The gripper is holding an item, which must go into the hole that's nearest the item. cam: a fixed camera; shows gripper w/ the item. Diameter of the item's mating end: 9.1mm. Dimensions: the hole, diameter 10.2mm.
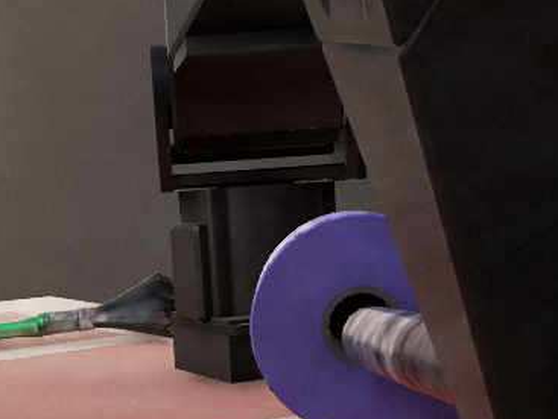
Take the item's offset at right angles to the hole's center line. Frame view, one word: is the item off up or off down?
down
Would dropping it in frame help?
No
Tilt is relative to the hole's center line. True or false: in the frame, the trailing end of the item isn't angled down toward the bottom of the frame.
True
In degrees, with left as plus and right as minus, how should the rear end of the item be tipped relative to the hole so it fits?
+6°
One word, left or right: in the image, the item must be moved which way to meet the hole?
left
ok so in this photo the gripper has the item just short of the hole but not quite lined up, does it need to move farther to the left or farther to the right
farther to the left
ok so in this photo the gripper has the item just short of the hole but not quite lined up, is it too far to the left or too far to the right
too far to the right
